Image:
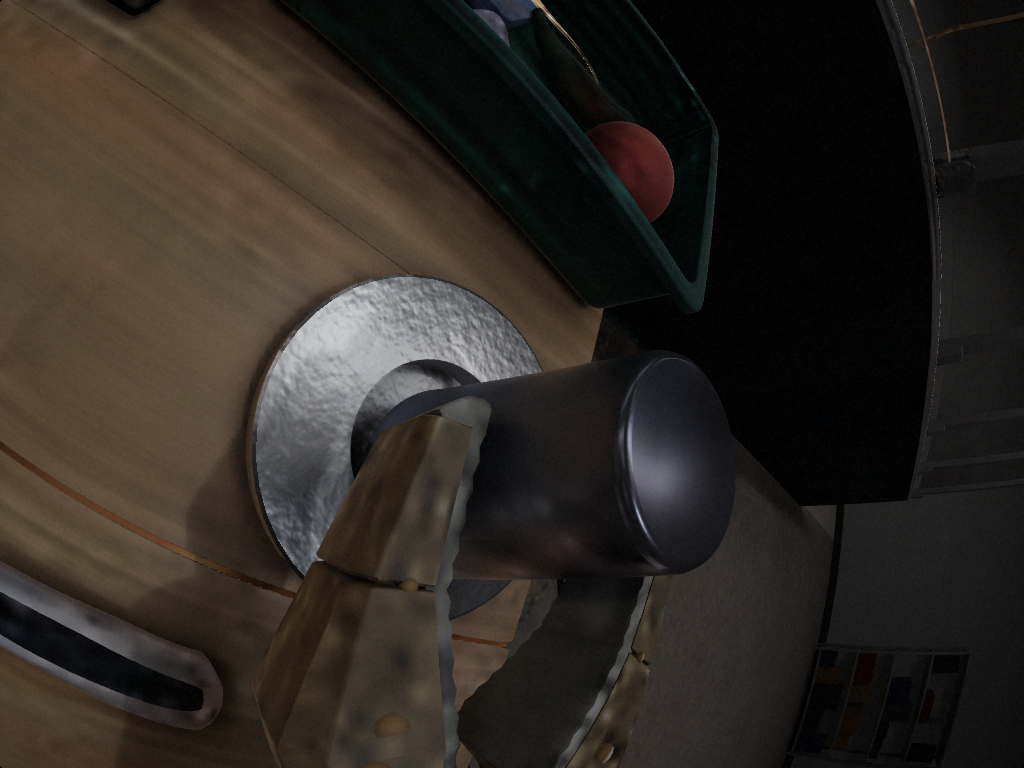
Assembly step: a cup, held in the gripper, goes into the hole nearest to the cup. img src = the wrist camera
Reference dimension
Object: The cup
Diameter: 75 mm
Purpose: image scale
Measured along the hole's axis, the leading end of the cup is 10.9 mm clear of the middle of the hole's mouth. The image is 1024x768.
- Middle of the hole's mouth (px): (437, 451)
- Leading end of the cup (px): (452, 483)
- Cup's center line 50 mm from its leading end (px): (534, 477)
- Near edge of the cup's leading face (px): (359, 478)
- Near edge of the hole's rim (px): (350, 441)
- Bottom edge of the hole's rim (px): (432, 543)
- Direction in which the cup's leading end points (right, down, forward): [-0.60, 0.22, 0.77]
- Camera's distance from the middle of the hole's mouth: 18.2 cm
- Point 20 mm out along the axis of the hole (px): (465, 452)
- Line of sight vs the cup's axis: 29°
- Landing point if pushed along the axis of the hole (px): (437, 481)
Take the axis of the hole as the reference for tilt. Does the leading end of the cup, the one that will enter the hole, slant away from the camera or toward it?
away
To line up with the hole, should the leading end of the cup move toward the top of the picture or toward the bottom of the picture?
Up
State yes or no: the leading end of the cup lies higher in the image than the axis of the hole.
No
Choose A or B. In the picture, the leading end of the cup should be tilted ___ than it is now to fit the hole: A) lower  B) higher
B
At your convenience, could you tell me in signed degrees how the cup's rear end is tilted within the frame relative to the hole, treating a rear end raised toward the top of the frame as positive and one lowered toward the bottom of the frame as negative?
+6°
